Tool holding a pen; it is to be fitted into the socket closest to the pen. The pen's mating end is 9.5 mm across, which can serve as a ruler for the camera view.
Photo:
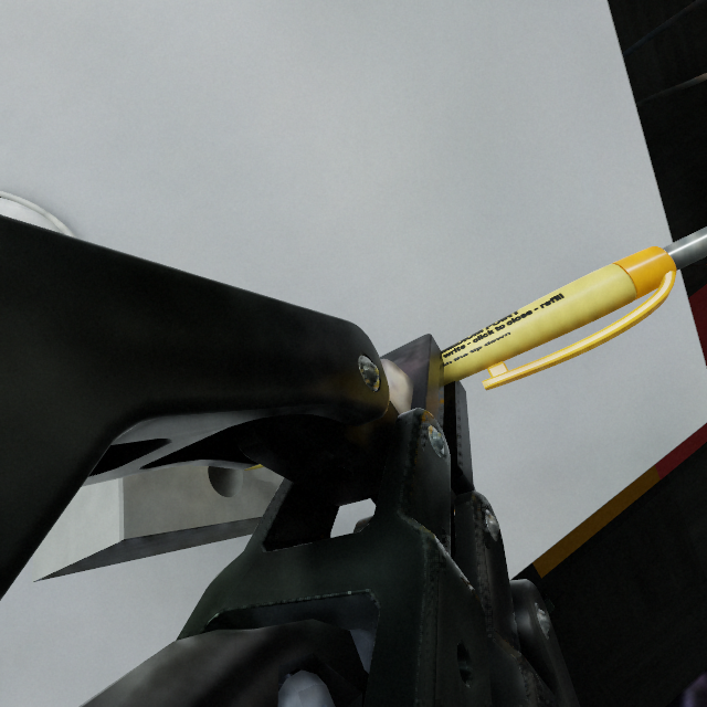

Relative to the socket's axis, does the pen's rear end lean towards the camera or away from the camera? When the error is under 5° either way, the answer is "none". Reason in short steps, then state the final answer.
If it were straight, the pen would be seen about 50° from end-on
It's seen about 49° from end-on
Its rear end leans 50 - 49 = 1° towards the camera, so its leading end points away from the camera
So: none

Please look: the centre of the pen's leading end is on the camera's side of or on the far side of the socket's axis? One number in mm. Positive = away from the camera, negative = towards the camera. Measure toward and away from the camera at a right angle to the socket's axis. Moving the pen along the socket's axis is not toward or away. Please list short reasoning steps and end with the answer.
Leading end at (245, 465), socket at (226, 474)
Gap along the axis ≈ 4.8 mm
Pushed straight in, it lands at (234, 470)
Its miss has a component of 9.3 px away from the camera
Scale that way ≈ 2.17 px/mm
Offset = 9.3 / 2.17 = 4.3 mm
So: 4.3

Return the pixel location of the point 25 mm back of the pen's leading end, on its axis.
(303, 436)

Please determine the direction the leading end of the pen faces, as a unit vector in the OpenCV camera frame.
[-0.83, 0.46, 0.32]

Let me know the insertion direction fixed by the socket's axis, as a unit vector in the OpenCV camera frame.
[-0.84, 0.46, 0.30]

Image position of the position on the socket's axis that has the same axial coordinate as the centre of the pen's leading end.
(237, 468)

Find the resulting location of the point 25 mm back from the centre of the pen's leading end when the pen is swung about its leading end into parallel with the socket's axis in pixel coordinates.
(303, 436)
